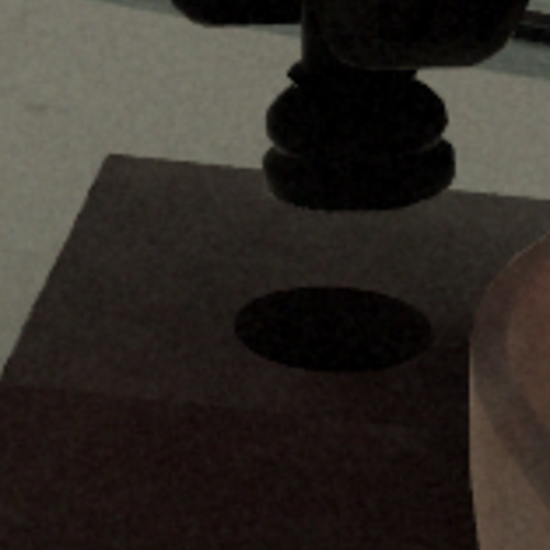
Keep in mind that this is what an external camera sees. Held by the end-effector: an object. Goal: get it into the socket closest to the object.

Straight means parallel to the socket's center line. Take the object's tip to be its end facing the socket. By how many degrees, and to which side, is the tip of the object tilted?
6° to the right
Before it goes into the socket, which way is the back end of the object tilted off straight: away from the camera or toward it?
The back end is tilted 5° away from the camera.
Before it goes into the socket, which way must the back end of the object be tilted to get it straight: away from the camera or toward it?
The back end must be tilted 5° toward the camera.
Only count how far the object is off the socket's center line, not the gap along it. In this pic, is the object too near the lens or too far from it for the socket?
Too far
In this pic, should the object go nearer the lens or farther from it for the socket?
Nearer
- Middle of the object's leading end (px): (360, 185)
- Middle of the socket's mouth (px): (333, 328)
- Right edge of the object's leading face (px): (456, 181)
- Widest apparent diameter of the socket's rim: 201 px
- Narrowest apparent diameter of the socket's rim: 86 px
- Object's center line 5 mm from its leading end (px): (355, 112)
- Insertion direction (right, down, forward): [-0.08, 0.87, 0.49]
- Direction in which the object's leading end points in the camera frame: [0.02, 0.91, 0.41]
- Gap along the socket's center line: 1.0 cm
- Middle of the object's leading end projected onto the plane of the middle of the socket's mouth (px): (354, 320)
